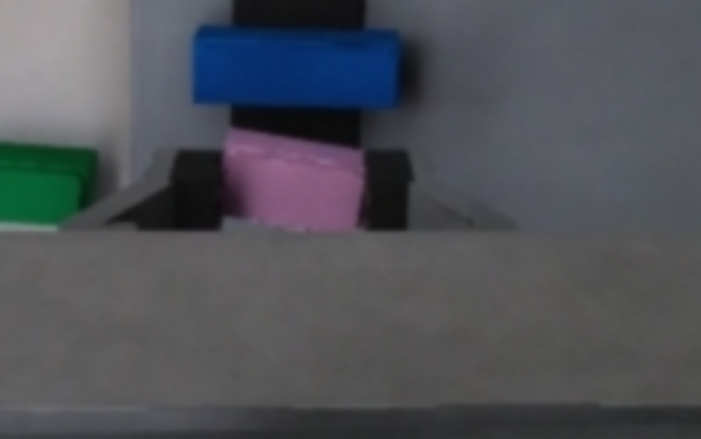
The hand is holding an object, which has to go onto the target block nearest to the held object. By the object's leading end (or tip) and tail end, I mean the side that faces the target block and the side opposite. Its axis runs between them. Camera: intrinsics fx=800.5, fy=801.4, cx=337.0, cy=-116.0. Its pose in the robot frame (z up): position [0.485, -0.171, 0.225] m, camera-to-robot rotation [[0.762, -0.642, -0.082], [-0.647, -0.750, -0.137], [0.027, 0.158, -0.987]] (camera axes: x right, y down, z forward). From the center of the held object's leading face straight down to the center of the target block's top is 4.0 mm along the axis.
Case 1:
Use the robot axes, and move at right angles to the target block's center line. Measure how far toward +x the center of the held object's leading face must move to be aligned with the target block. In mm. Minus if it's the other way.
+14.5
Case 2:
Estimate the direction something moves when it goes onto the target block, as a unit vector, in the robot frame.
[0.00, 0.00, -1.00]
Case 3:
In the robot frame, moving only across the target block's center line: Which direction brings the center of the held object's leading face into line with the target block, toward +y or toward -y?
+y
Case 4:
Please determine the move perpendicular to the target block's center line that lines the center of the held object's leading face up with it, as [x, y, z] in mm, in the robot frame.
[14.5, 15.8, 0.0]
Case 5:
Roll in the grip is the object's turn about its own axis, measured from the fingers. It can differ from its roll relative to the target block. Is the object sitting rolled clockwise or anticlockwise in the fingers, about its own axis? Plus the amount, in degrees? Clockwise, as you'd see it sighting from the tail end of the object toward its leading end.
Clockwise, 10°
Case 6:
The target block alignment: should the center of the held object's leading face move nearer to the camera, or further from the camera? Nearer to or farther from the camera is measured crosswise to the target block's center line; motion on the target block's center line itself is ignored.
Nearer
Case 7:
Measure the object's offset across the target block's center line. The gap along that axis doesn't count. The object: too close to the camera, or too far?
Too far
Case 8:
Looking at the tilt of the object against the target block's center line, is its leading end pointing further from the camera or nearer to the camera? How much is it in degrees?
Further, 7°
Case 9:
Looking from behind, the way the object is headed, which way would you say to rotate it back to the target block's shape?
Counterclockwise.
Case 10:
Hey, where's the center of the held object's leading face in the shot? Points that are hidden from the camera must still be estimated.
(293, 173)
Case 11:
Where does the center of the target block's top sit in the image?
(296, 77)
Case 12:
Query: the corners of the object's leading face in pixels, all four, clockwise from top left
(230, 127), (368, 151), (355, 219), (217, 196)
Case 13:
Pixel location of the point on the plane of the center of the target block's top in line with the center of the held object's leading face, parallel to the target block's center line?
(293, 165)
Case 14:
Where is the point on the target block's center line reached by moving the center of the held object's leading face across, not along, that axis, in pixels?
(296, 84)
